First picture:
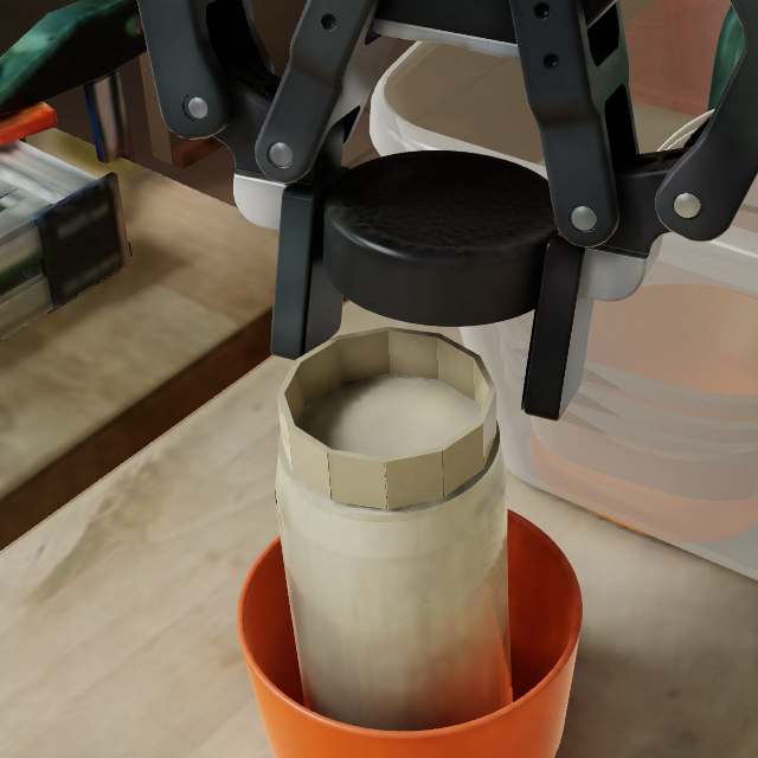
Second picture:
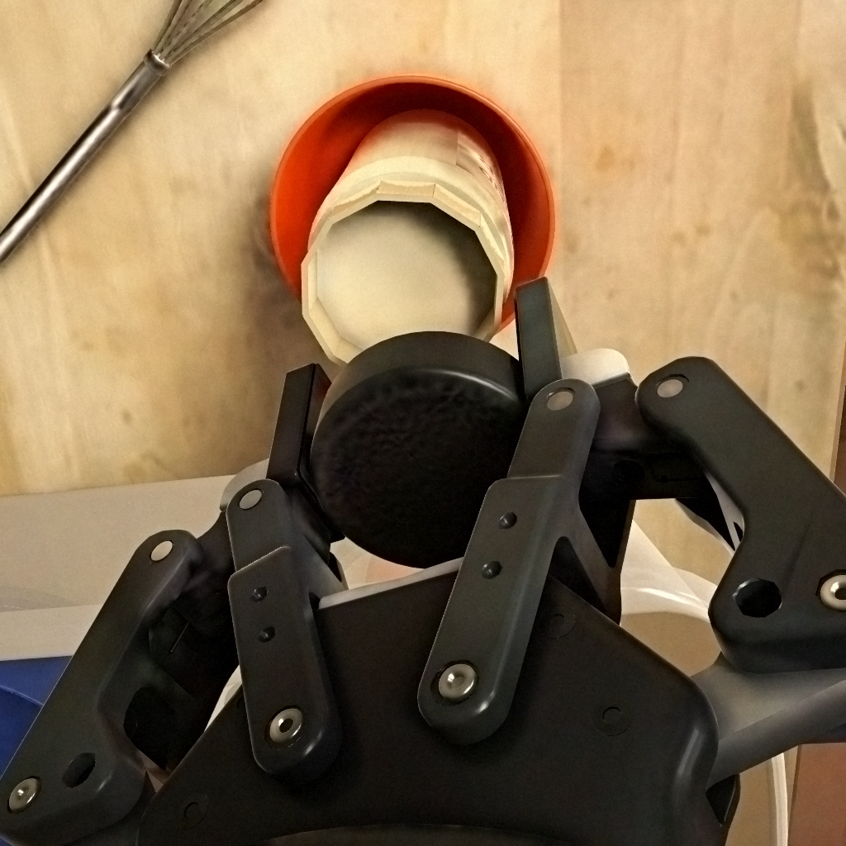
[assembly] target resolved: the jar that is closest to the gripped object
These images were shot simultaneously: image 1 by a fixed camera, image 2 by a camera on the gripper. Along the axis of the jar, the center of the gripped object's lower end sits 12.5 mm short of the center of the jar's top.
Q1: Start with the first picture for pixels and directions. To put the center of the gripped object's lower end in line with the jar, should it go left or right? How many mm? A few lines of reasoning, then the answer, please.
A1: Leading end at [442, 267], jar at [386, 390]
Gap along the axis ≈ 12.5 mm
Pushed straight on, it lands at [444, 317]
Its miss has a component of 60.9 px right
Scale that way ≈ 4.95 px/mm
Offset = 60.9 / 4.95 = 12.3 mm
Answer: 12.3 mm left
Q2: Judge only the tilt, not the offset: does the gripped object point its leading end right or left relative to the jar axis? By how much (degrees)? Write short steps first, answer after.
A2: Leading end at [442, 267]
10 mm back along its center line: [446, 223]
If it were straight, that would be at [441, 225]
The difference has a component of 4.5 px right
At about 5.01 px/mm, that's 4.5 / 5.01 = 0.9 mm
Its rear end leans asin(0.9 / 10) = 5° that way, so its leading end points left
Answer: 5° left
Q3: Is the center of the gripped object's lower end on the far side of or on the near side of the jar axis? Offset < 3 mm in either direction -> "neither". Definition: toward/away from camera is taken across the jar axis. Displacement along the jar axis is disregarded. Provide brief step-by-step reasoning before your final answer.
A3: The first picture: leading end at [442, 267], jar at [386, 390]
The second picture: leading end at [436, 434], jar at [402, 295]
Let g be the gap along the axis, d the offset away from the first picture's camera, and s the offset to the right in the first picture
s ≈ 12.3 mm
In the first picture it looks 24.2 mm out along the axis: 0.79 g + 0.61 d - 0.01 s = 24.2
In the second picture it looks 13.5 mm across the axis (right is positive): 0.85 d - 0.53 s = 13.5
Solving: g = 12.6 mm, d = 23.6 mm
Answer: far side
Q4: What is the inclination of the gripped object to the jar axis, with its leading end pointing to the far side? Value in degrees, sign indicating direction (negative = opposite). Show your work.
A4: Leading end at [442, 267]
10 mm back along its center line: [446, 223]
If it were straight, that would be at [441, 225]
The difference has a component of 2.5 px to the far side
At about 2.69 px/mm, that's 2.5 / 2.69 = 0.9 mm
Its rear end leans asin(0.9 / 10) = 5° that way, so its leading end points to the near side
Answer: -5
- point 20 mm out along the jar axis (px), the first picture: [381, 307]
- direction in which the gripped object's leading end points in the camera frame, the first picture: [-0.04, 0.85, 0.53]
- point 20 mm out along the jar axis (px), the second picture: [393, 330]
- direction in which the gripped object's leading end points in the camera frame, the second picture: [0.06, -0.56, 0.83]
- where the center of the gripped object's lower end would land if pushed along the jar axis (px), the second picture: [439, 408]
